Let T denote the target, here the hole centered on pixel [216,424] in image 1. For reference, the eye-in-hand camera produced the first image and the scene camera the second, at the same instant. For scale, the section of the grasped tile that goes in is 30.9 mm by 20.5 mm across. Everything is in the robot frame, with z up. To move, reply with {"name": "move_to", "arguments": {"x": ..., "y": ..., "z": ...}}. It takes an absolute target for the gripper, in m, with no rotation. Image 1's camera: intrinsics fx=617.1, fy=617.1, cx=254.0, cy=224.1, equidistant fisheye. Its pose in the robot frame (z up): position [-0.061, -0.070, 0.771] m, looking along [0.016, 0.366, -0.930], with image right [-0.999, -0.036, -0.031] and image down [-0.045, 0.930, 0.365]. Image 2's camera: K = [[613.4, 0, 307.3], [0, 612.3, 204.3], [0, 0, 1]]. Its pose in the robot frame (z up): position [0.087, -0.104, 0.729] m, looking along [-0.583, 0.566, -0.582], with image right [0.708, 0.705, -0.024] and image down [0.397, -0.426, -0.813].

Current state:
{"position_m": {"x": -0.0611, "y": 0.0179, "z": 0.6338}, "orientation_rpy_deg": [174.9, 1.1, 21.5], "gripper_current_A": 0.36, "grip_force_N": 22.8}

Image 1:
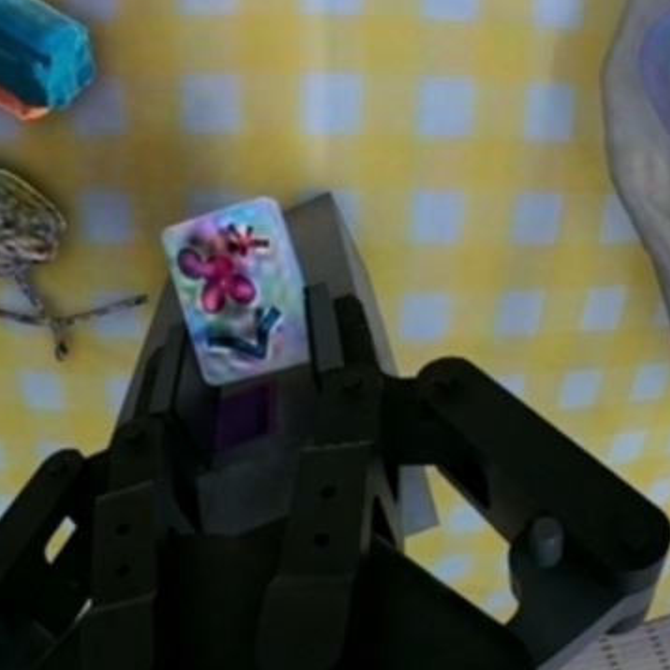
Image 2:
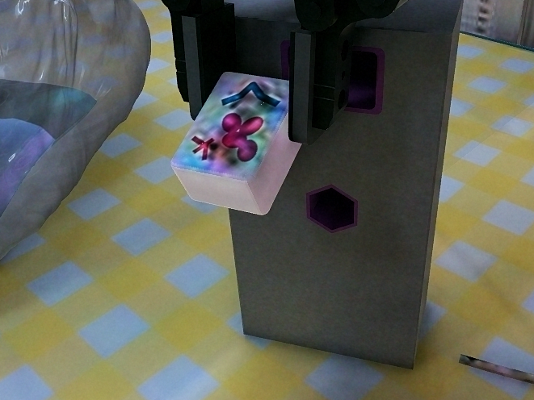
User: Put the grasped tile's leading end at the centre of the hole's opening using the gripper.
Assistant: {"name": "move_to", "arguments": {"x": -0.0479, "y": 0.0356, "z": 0.6384}}

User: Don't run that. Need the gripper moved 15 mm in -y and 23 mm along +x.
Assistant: {"name": "move_to", "arguments": {"x": -0.0381, "y": 0.0029, "z": 0.6338}}
